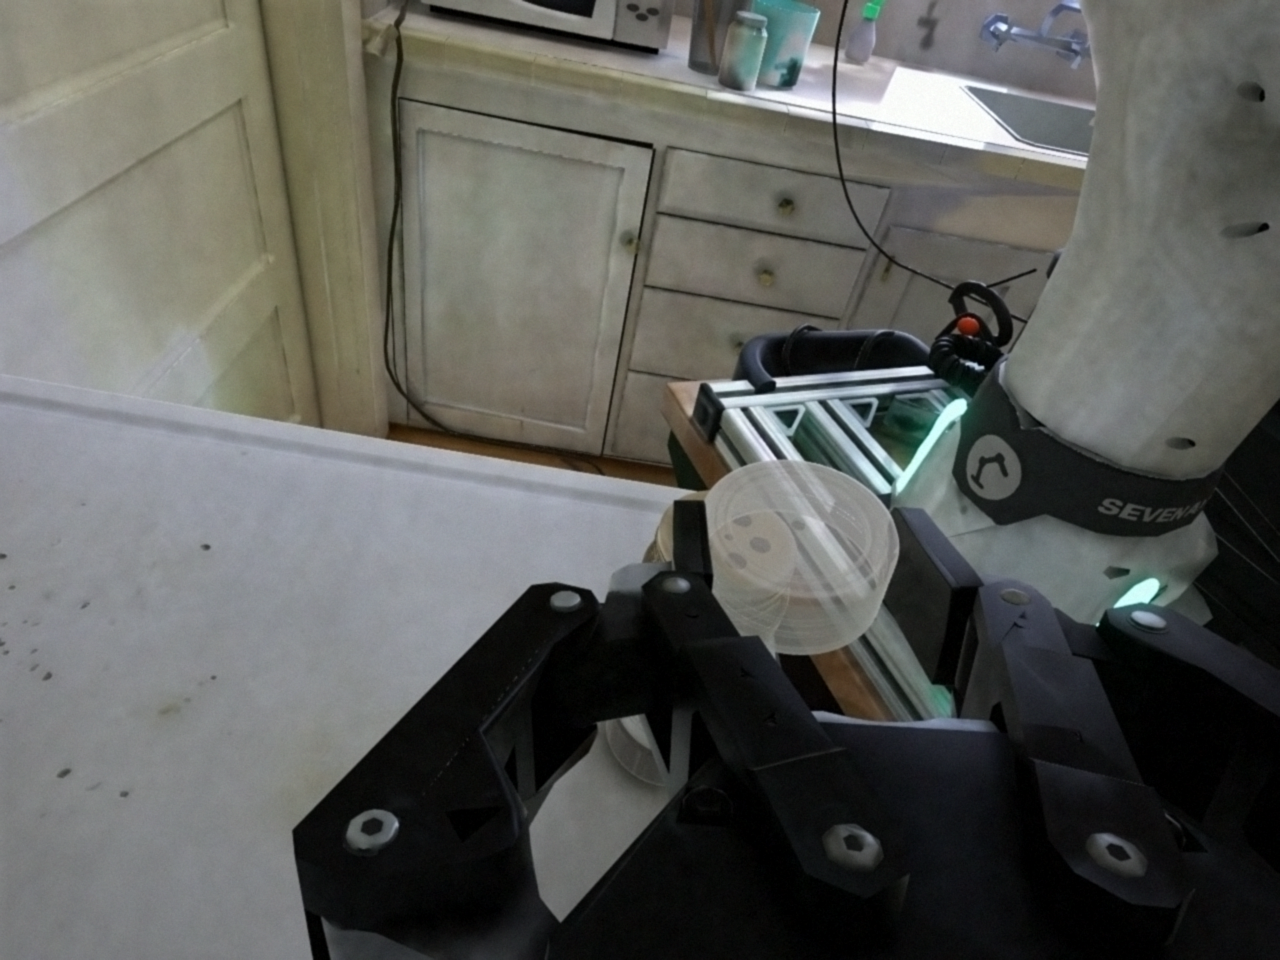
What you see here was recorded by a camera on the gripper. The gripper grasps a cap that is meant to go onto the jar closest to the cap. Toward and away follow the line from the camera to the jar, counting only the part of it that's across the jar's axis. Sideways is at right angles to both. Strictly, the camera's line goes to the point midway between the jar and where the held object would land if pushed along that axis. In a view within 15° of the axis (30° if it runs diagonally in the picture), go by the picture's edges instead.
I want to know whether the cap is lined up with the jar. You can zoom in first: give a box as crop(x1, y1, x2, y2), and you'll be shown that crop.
crop(530, 330, 1070, 870)
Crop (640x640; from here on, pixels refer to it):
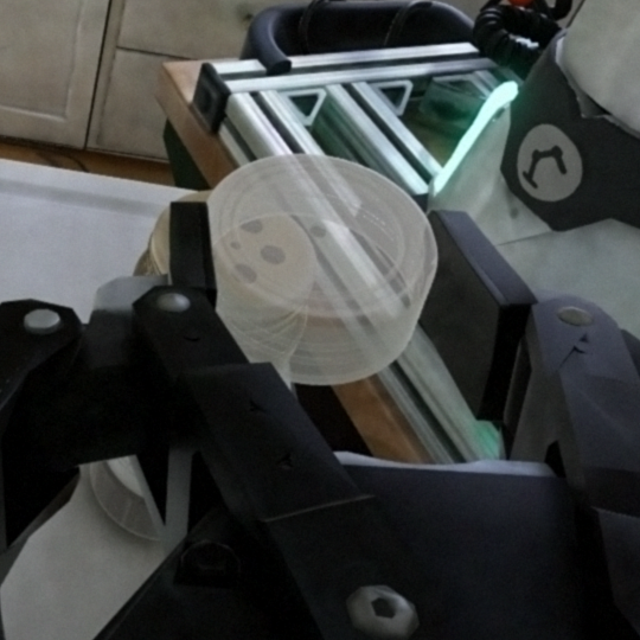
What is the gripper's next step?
Tilt the cap's rear end 6° right and 5° away from the camera, pivoting on its leading end. Shift the cap 16.9 mm left and 23.2 mm away from the camera. Then guide it straight on.
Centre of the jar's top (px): (236, 244)
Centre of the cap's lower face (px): (303, 290)
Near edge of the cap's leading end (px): (276, 378)
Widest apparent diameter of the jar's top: 169 px
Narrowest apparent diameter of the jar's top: 114 px
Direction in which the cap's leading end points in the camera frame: [-0.01, 0.72, 0.69]
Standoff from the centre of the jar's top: 16.3 mm
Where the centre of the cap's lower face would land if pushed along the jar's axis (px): (282, 341)
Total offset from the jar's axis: 28.7 mm
